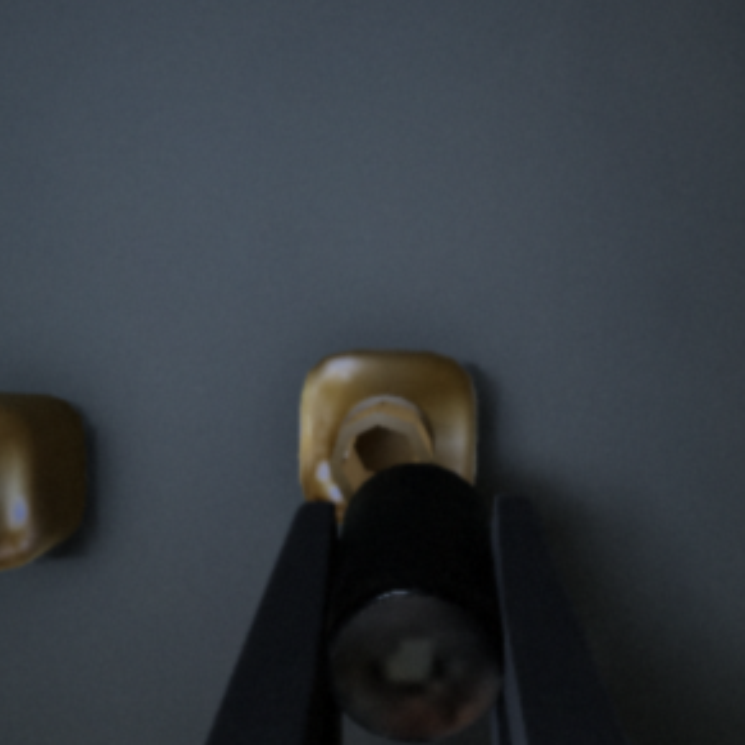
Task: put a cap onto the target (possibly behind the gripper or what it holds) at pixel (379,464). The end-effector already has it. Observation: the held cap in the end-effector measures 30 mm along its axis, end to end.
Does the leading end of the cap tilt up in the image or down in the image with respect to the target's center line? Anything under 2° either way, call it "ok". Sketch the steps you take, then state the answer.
Leading end at (416, 529)
20 mm back along its center line: (415, 616)
If it were straight, that would be at (416, 564)
The difference has a component of 53.3 px down in the image
At about 10.9 px/mm, that's 53.3 / 10.9 = 4.9 mm
Its tail end leans asin(4.9 / 20) = 14° that way, so its leading end points up in the image
Final answer: up

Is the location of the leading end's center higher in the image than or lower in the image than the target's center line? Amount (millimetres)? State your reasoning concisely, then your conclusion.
Leading end at (416, 529), target at (379, 464)
Gap along the axis ≈ 10.7 mm
Pushed straight on, it lands at (416, 514)
Its miss has a component of 50.6 px down in the image
Scale that way ≈ 8.7 px/mm
Offset = 50.6 / 8.7 = 5.8 mm
Final answer: 5.8 mm lower
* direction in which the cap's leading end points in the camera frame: [-0.09, -0.31, 0.95]
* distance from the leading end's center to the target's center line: 7.2 mm
